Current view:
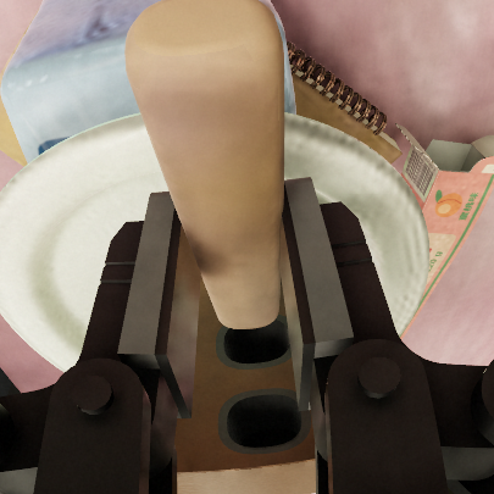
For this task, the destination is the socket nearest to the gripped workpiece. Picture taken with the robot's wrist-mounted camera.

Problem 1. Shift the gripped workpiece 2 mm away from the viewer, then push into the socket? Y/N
No. Tilt the gripped workpiece's rear end 20° away from the viewer, pivoting on its leading end. Then make that move, and push it straight in.

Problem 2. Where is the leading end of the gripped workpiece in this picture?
x=247, y=308

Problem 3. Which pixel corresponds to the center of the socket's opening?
x=256, y=340

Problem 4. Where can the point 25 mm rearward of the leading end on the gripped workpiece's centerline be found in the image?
x=243, y=279

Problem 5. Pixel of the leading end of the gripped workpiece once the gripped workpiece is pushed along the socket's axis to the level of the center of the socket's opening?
x=256, y=346

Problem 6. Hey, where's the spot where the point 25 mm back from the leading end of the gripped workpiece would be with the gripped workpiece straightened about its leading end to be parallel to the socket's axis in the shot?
x=235, y=251
